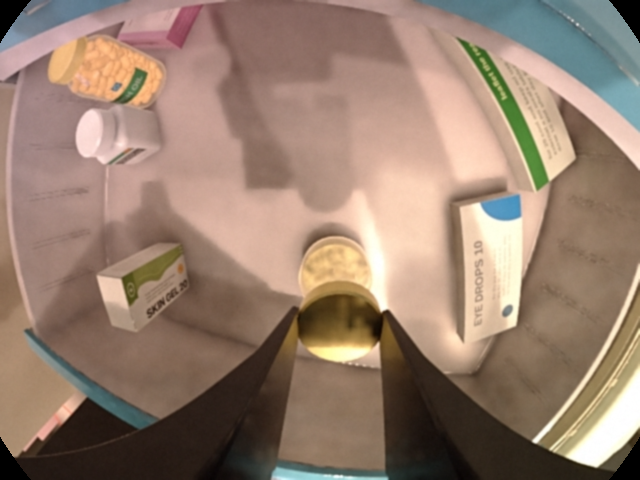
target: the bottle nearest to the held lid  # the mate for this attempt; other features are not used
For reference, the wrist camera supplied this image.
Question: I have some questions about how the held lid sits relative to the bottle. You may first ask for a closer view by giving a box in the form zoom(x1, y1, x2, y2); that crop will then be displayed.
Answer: zoom(260, 210, 440, 390)
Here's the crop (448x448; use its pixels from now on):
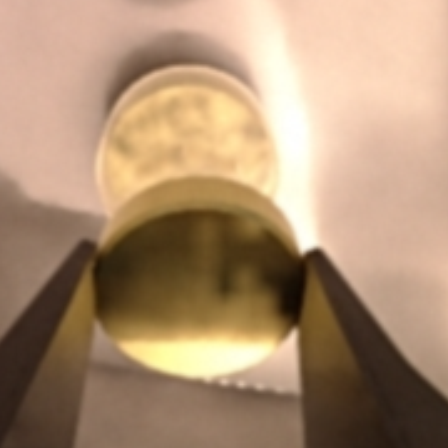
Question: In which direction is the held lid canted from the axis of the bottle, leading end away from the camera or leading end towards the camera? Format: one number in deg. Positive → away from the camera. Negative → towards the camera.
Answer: -1.4
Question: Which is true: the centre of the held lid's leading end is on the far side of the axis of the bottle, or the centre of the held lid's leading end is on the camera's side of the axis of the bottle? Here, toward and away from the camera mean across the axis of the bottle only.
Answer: Camera's side
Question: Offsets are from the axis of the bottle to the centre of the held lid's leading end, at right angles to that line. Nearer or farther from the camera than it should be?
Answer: nearer
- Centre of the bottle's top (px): (188,219)
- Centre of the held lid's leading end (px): (198,267)
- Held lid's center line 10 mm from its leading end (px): (199,299)
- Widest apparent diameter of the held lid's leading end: 203 px
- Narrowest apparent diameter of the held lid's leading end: 168 px
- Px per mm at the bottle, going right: 4.5
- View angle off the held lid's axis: 33.4 degrees
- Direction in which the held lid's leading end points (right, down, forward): [0.07, -0.28, 0.96]
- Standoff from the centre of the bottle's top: 28.2 mm
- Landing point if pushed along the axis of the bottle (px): (197,199)
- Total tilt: 1.5 degrees
